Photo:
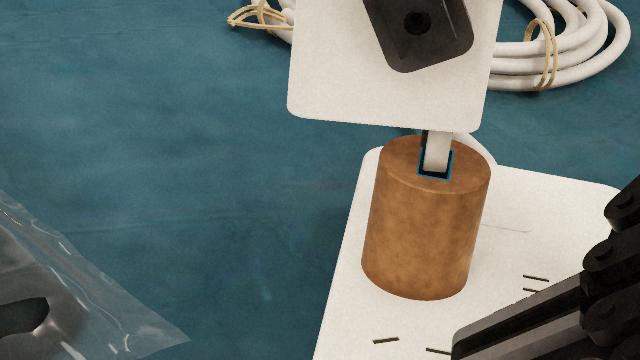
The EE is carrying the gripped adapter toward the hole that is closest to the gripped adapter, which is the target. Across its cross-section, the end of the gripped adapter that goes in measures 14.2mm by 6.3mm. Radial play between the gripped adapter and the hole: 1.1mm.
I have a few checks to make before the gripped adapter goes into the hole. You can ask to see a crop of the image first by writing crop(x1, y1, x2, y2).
crop(320, 40, 530, 250)
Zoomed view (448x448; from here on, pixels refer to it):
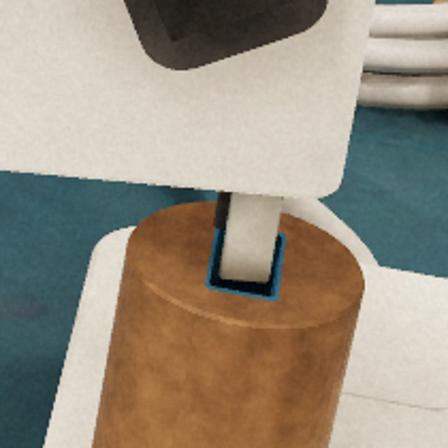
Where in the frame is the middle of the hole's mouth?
x=246, y=260
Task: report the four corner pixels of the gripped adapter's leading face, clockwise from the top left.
x=212, y=224, x=261, y=228, x=268, y=284, x=218, y=280
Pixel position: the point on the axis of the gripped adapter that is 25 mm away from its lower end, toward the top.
x=269, y=78
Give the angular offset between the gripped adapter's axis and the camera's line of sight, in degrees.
61°
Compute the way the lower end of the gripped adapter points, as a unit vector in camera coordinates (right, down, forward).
[-0.10, 0.85, 0.52]
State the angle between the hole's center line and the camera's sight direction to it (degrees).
61°
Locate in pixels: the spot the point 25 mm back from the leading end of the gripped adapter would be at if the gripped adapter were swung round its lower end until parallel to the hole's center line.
x=275, y=78
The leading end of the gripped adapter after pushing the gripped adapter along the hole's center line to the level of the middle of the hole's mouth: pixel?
x=237, y=267
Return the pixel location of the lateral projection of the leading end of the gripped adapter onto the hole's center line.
x=249, y=246
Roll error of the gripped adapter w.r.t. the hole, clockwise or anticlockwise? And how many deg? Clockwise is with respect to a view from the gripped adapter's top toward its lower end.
Anticlockwise, 8°
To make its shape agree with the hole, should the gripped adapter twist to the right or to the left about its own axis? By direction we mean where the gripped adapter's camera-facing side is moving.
Left
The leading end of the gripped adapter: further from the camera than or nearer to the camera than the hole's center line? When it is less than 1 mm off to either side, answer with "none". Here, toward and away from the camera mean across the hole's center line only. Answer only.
Nearer
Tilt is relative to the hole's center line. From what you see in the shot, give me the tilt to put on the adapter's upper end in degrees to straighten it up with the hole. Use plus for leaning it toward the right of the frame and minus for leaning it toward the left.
2°
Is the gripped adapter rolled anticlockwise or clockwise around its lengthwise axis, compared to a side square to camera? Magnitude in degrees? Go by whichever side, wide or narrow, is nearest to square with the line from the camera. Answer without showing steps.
Anticlockwise, 8°
